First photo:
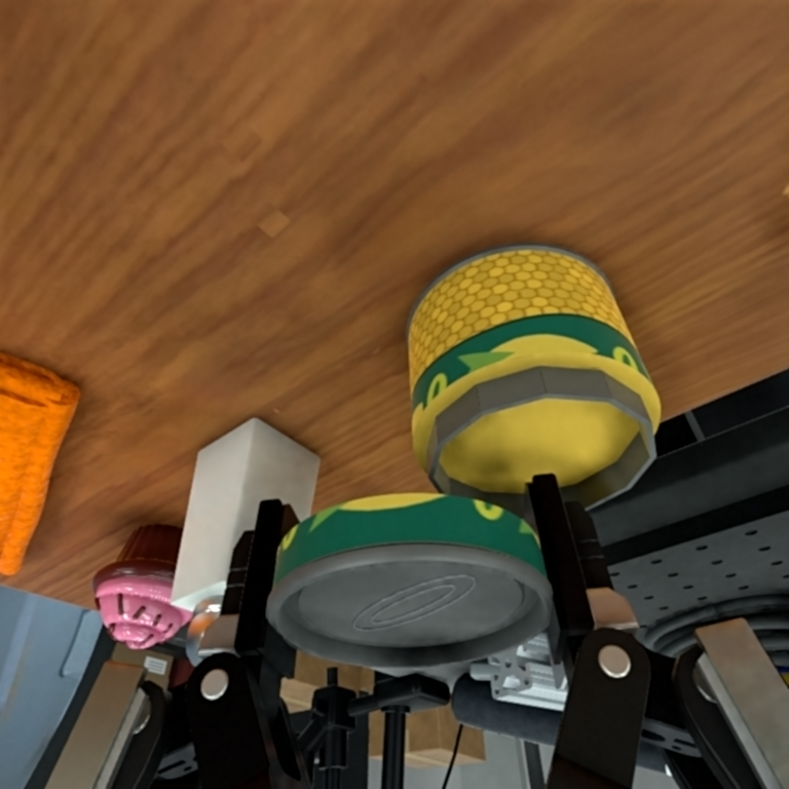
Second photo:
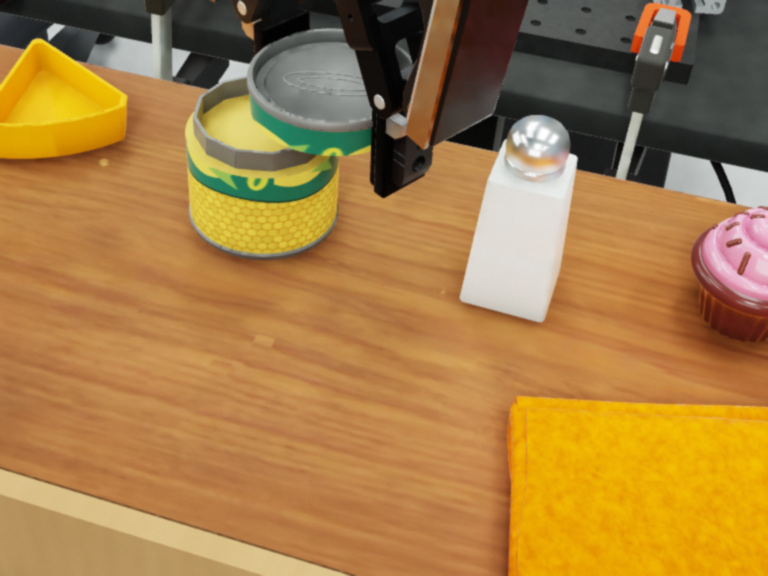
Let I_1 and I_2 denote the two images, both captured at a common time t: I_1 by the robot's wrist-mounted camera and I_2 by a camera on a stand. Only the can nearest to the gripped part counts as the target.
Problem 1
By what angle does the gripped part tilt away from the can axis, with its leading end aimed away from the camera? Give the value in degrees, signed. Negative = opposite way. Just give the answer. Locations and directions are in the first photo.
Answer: +1.3
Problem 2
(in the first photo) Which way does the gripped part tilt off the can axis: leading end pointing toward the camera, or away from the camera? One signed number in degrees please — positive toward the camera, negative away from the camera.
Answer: -1.3
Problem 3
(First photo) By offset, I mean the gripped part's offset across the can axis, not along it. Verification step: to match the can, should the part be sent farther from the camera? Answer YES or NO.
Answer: NO
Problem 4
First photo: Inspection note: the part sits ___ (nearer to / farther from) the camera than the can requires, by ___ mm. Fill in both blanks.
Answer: Farther from, 6.1 mm
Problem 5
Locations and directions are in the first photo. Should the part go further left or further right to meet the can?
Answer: right
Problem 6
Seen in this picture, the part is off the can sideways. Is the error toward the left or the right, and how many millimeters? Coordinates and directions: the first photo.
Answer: Toward the left, 34.7 mm
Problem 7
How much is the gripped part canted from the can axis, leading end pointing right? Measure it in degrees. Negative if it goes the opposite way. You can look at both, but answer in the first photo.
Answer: -0.6
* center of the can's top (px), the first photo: (539, 467)
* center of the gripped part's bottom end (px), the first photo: (408, 564)
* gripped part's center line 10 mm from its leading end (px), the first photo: (410, 605)
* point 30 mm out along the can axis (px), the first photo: (567, 585)
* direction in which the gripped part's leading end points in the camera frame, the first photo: [-0.02, -0.73, 0.68]
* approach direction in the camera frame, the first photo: [-0.01, -0.75, 0.67]
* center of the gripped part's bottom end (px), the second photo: (333, 105)
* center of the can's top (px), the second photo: (263, 112)
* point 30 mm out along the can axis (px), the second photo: (262, 47)
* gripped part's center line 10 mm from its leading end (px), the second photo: (334, 83)
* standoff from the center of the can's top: 19.5 mm
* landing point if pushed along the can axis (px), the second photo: (331, 147)
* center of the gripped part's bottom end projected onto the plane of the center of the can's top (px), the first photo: (406, 494)
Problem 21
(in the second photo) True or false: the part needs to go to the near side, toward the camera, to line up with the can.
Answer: False
